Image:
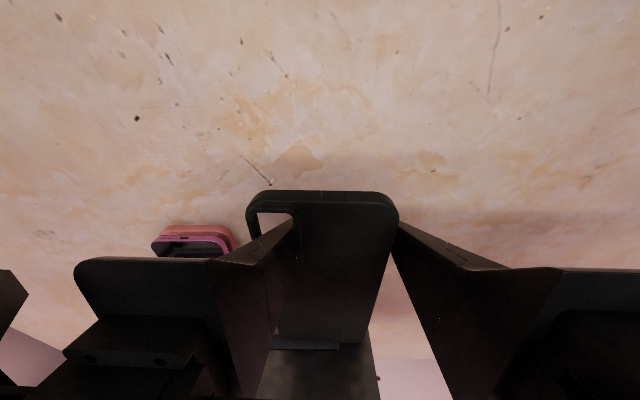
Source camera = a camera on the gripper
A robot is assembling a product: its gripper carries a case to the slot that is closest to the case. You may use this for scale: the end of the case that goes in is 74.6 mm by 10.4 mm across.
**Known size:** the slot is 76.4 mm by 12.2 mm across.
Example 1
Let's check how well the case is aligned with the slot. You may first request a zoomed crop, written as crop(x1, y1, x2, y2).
crop(180, 140, 390, 350)
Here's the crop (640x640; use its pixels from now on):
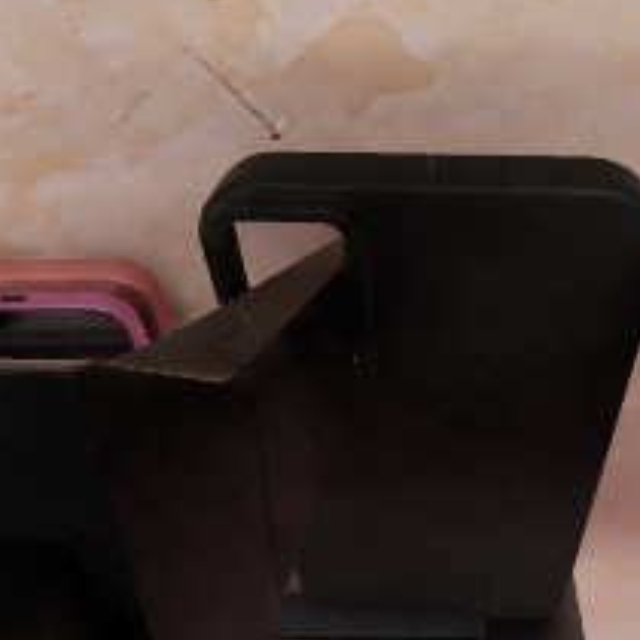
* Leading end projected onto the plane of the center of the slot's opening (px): [432, 602]
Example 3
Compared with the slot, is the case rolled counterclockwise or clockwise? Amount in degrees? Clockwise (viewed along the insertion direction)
2° clockwise
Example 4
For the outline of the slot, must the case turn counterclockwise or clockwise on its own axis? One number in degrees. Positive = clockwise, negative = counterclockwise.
-2
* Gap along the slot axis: 5.0 mm
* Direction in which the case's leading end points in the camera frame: [0.01, 0.83, 0.55]
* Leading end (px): [431, 595]
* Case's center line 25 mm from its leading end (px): [431, 555]
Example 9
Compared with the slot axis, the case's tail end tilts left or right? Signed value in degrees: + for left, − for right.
-1
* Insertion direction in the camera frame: [0.03, 0.83, 0.56]
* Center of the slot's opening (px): [354, 615]
